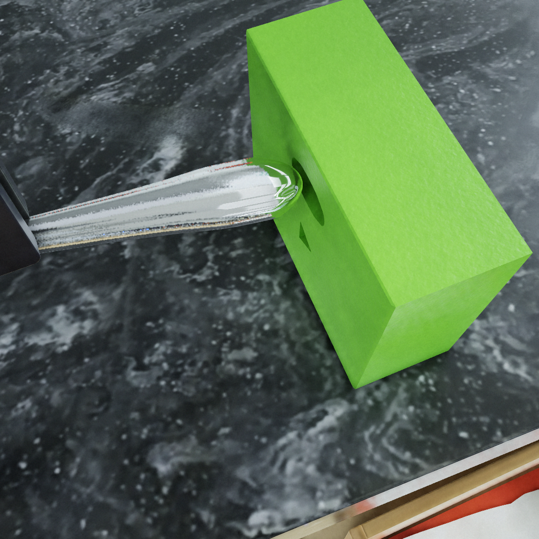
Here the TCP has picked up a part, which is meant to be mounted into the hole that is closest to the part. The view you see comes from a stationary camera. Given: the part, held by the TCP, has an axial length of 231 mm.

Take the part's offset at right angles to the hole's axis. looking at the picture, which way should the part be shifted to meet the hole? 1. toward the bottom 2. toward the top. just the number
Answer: 1
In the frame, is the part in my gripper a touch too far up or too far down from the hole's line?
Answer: up
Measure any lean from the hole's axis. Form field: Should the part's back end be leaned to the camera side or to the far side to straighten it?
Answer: The back end should be leaned 9.0° to the far side.
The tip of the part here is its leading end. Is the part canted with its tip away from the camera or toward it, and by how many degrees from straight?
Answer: Tip away from the camera, 9.0°
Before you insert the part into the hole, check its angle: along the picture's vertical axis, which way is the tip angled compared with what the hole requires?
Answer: Down
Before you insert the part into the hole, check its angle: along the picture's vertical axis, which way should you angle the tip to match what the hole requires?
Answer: Up
